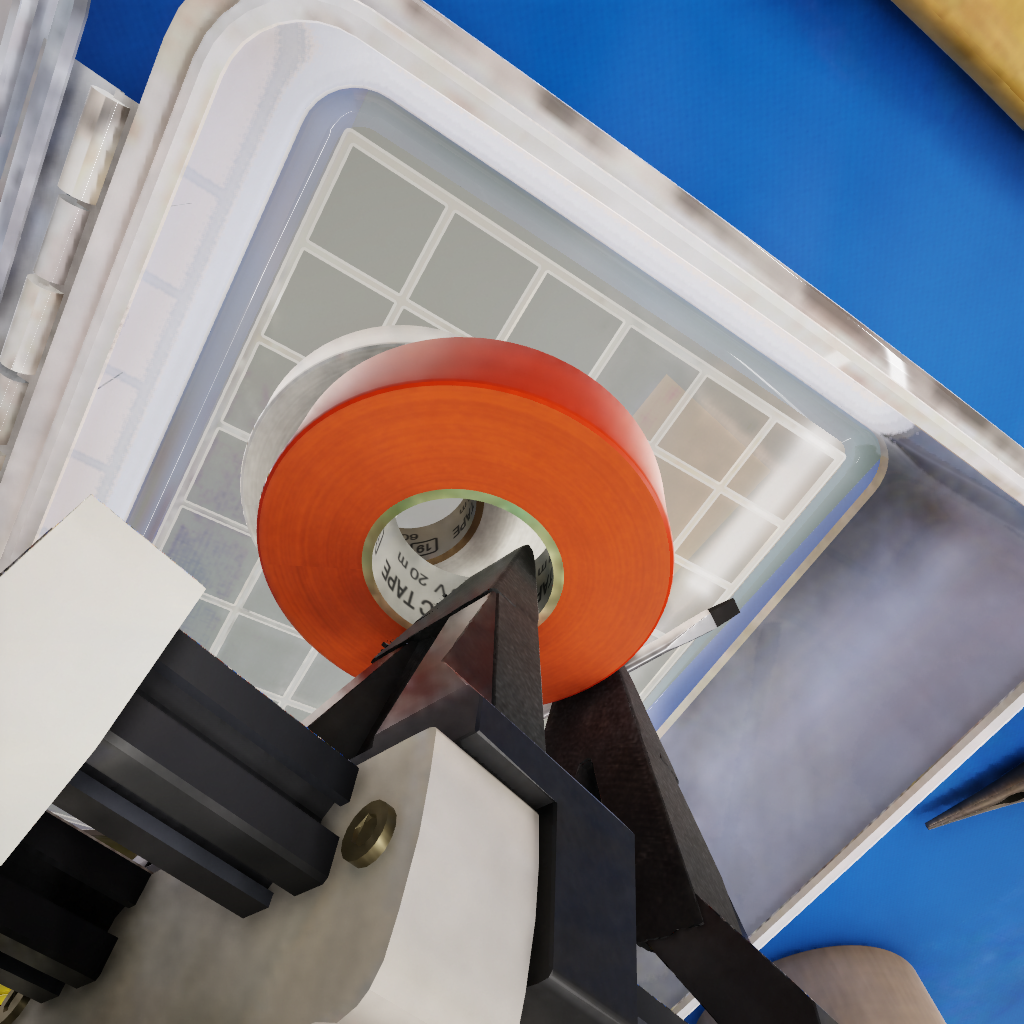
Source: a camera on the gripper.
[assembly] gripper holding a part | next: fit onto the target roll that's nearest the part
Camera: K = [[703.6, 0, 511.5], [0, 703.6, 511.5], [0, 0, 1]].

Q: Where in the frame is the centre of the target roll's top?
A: [407, 502]
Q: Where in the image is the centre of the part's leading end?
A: [474, 515]
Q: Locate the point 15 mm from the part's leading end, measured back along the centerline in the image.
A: [465, 561]
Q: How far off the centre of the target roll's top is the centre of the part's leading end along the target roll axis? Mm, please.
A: 21.9 mm
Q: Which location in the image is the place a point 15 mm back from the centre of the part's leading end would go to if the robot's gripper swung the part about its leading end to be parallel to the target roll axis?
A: [481, 552]
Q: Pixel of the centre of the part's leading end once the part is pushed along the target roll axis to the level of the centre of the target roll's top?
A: [467, 471]
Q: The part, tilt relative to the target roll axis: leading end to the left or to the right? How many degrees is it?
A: Right, 11°
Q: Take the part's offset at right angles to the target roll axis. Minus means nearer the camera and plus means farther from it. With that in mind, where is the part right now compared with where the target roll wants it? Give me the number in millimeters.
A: -6.9 mm
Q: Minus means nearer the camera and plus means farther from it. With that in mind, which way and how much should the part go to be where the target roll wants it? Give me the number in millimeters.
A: +6.9 mm
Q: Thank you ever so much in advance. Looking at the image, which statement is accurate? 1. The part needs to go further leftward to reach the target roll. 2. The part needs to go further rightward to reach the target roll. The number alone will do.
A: 1
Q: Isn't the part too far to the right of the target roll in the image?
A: Yes
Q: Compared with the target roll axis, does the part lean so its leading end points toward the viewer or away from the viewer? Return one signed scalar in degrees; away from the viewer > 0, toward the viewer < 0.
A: -8
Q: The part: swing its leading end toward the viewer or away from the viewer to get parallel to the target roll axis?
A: Away
